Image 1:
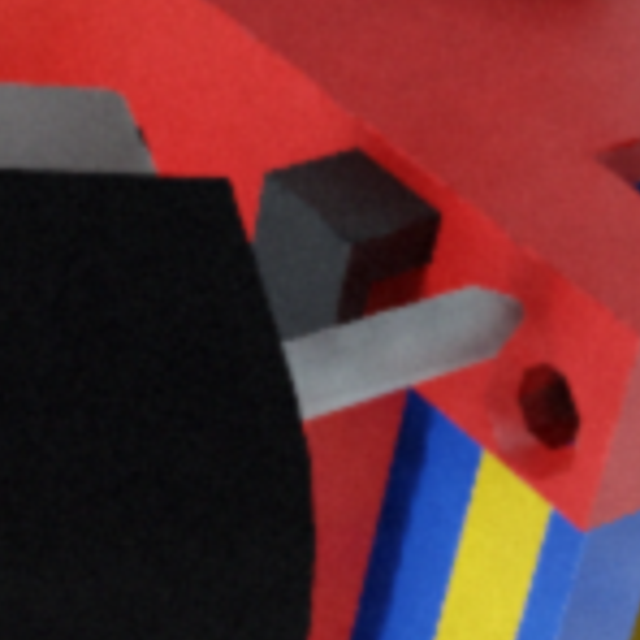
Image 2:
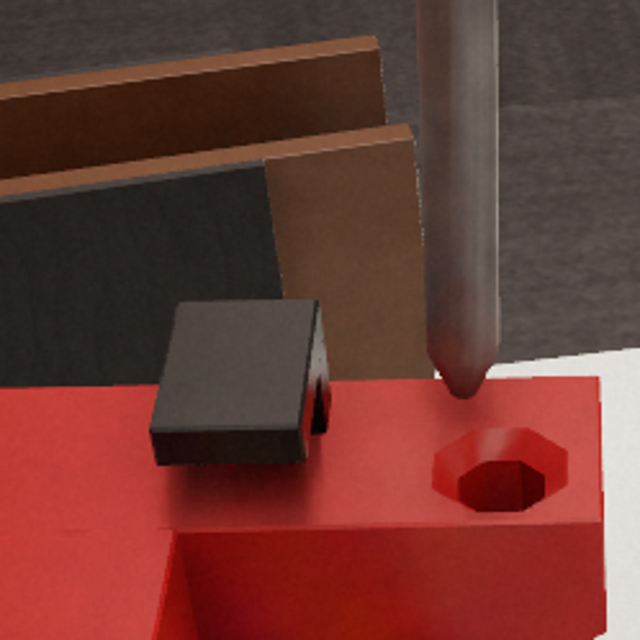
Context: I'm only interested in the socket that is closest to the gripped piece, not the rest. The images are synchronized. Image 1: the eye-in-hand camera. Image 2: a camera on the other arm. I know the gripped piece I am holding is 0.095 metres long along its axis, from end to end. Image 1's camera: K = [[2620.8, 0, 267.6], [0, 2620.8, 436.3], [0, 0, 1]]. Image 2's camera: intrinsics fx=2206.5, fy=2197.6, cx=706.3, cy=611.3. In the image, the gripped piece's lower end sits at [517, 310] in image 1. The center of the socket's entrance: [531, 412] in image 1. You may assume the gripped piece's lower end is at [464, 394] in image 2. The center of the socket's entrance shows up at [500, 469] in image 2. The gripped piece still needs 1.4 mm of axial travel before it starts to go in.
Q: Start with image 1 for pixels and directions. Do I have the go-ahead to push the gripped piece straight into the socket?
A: Not yet. Swing the gripped piece's back end 4° farther from the camera, pivoting on its leading end. Shift the gripped piece 8 mm down in the image and 4 mm farther from the camera. Then push it straight in.
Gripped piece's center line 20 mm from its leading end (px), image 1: [341, 366]
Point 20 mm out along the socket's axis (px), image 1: [350, 478]
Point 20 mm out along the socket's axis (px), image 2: [486, 271]
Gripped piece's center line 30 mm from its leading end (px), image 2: [457, 77]
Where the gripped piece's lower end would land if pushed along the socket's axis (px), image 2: [465, 407]
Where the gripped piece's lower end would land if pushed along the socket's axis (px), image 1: [529, 306]

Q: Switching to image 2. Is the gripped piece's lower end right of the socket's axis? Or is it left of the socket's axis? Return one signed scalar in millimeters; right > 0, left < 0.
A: -3

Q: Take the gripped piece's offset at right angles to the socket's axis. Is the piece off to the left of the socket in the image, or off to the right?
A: It's off to the left.

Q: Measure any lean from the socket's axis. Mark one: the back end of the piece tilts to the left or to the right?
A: right

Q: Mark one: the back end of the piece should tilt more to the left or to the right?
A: left
